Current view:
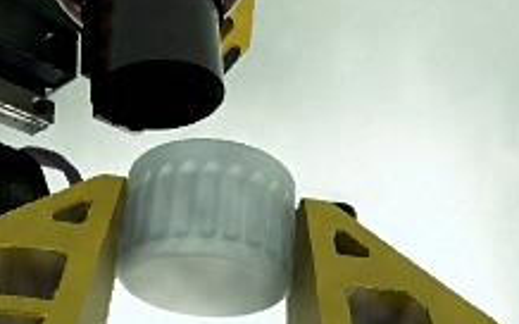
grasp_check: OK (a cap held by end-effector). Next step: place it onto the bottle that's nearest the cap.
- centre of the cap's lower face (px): [211, 185]
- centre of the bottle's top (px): [158, 97]
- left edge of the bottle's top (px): [90, 102]
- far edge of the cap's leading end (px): [211, 225]
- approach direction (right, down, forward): [-0.07, -0.91, 0.40]
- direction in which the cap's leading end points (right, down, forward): [0.09, -0.86, 0.50]
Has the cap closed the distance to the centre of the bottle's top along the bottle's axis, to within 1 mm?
no
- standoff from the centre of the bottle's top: 0.020 m
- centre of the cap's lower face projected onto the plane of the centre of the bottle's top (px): [202, 89]
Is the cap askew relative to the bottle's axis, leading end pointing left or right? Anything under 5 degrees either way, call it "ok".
right
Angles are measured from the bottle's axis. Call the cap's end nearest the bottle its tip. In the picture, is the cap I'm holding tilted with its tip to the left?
No
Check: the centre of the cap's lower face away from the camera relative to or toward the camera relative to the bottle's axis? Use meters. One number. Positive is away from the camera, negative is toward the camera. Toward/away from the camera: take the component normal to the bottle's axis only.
-0.002
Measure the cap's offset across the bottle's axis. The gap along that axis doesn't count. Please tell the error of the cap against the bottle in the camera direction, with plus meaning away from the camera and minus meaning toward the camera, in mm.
-2 mm
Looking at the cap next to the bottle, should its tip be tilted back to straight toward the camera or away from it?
Its tip should be tilted back toward the camera.
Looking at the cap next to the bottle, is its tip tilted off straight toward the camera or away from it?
Its tip is tilted off away from the camera.
